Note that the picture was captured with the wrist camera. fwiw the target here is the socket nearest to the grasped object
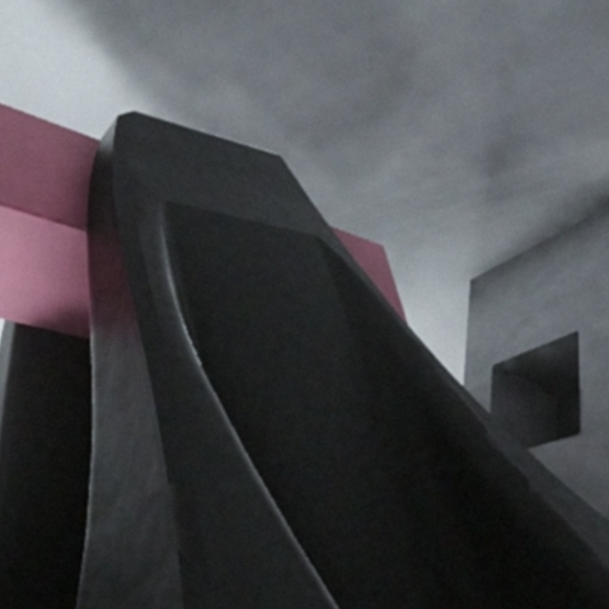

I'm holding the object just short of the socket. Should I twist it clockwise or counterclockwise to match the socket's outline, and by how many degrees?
Clockwise, 18 degrees.
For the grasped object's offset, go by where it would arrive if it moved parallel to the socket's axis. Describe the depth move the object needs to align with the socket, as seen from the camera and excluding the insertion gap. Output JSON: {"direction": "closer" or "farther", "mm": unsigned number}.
{"direction": "closer", "mm": 6.5}
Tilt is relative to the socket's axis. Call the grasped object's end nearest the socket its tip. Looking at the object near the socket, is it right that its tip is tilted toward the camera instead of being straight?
No
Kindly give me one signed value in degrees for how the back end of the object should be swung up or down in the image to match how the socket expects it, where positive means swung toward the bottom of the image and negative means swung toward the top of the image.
-6°
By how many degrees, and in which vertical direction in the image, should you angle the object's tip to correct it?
6° down
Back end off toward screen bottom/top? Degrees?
Toward screen bottom, 6°
